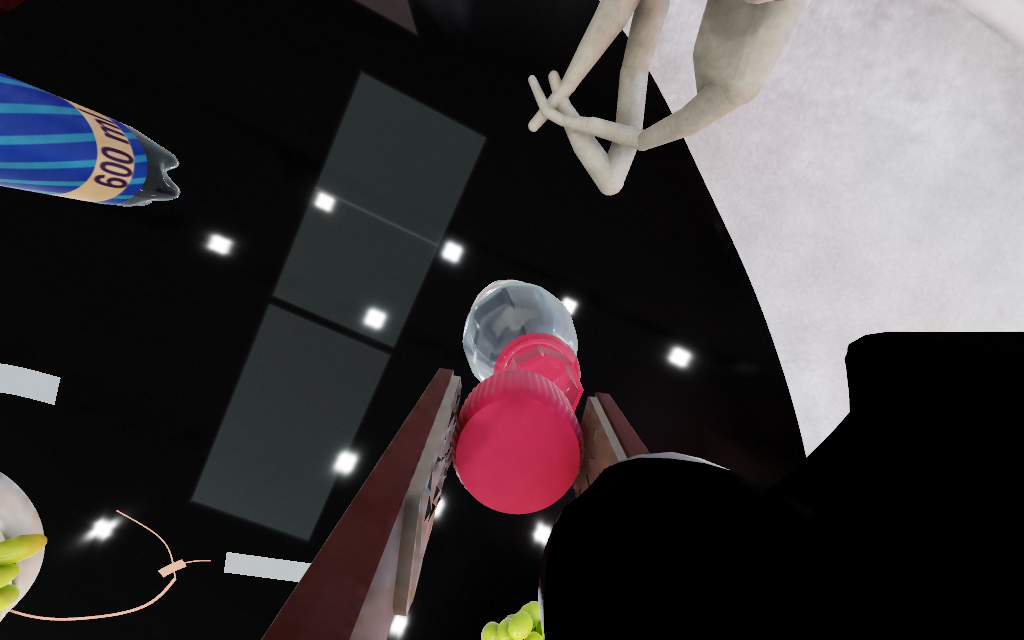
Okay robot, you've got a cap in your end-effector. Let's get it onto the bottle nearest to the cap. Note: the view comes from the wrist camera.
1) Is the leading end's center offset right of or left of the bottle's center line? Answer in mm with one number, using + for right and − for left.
-10.8
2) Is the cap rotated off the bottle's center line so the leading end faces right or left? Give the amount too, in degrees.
4° right
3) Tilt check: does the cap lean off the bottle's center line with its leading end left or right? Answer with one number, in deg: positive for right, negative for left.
+4
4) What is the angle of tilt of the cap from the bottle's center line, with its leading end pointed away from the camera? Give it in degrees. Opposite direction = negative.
+2
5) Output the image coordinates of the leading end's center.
(516, 425)
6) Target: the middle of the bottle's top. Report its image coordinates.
(544, 391)
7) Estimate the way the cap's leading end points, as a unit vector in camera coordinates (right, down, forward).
[0.00, -0.13, 0.99]
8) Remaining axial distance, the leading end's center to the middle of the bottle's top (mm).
17.7 mm
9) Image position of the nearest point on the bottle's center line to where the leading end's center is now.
(555, 414)
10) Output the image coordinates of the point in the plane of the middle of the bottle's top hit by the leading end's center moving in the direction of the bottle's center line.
(511, 400)
